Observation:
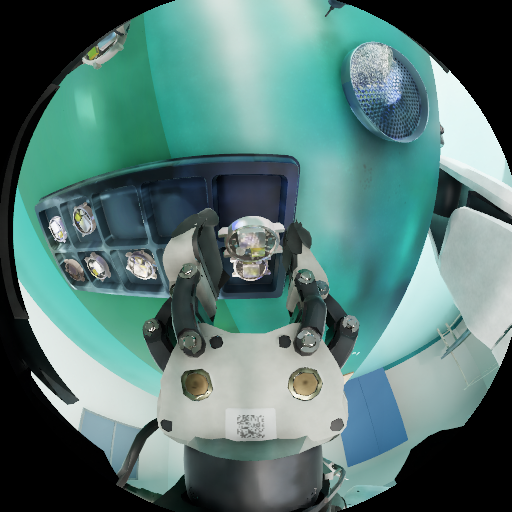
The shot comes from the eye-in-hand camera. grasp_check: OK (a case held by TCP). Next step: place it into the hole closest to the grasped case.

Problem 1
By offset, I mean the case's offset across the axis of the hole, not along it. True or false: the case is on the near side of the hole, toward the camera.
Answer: False

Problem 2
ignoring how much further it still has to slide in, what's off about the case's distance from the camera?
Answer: it's too far

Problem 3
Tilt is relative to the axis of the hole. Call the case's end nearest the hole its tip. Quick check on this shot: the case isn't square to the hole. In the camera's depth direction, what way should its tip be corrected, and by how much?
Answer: Away from the camera, 15°

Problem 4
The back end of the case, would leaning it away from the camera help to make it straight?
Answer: No
